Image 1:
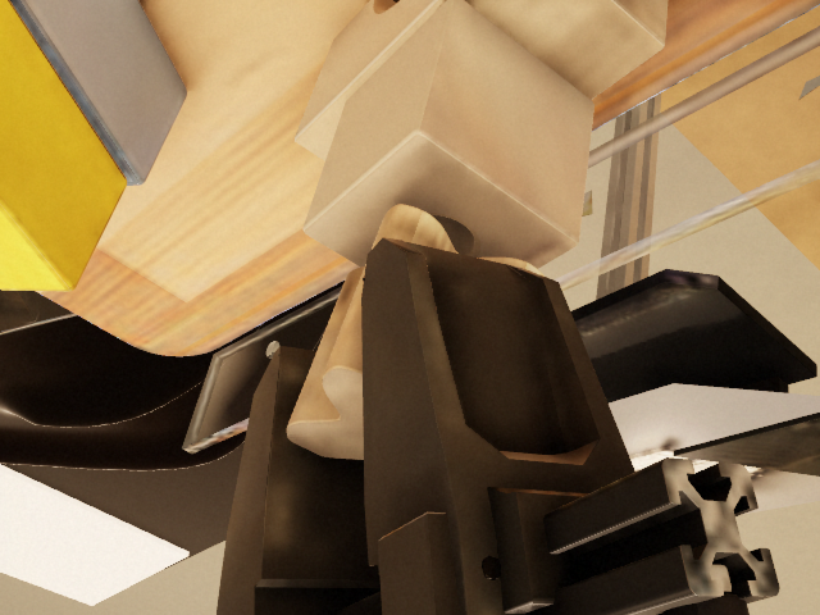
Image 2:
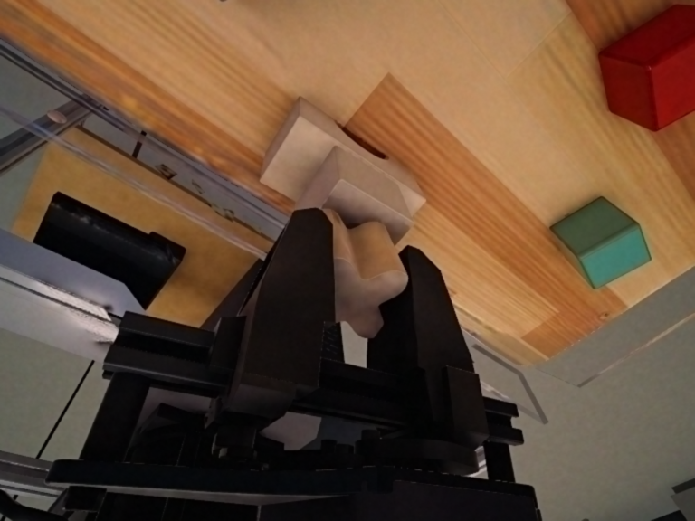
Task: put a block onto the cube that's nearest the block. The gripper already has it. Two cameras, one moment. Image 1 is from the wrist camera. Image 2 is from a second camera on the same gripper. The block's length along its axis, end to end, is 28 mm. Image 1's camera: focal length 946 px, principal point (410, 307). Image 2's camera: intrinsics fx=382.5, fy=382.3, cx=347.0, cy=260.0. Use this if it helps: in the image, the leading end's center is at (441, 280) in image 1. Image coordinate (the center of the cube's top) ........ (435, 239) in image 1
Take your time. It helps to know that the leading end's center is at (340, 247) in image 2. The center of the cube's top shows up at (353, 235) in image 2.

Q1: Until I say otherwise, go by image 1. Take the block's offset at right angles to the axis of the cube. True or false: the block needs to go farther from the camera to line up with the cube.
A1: False
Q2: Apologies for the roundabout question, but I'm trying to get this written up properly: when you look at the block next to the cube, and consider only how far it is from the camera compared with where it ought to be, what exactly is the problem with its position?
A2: It's too far from the camera
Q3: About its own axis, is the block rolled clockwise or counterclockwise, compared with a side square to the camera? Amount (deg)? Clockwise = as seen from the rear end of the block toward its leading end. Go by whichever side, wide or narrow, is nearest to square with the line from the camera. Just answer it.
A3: Clockwise, 13°
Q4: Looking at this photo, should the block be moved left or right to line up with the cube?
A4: It should be moved left.
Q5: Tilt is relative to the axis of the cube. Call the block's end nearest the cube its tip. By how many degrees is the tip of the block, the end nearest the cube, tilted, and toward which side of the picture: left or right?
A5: 4° to the right
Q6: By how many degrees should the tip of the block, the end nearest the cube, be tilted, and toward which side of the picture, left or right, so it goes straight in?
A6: 4° to the left
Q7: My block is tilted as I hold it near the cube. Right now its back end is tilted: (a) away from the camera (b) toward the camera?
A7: b
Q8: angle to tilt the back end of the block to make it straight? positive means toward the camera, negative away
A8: -2°
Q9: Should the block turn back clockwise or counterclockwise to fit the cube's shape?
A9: clockwise
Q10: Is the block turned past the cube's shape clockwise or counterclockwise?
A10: counterclockwise
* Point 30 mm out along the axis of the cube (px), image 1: (391, 419)
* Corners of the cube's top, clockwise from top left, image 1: (297, 232), (416, 130), (583, 246), (449, 324)
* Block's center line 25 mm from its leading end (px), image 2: (352, 295)
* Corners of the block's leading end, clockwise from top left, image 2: (317, 205), (388, 224), (361, 283), (295, 269)
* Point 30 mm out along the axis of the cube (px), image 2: (365, 296)
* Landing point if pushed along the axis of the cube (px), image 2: (340, 240)
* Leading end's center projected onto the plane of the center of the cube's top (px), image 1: (445, 261)
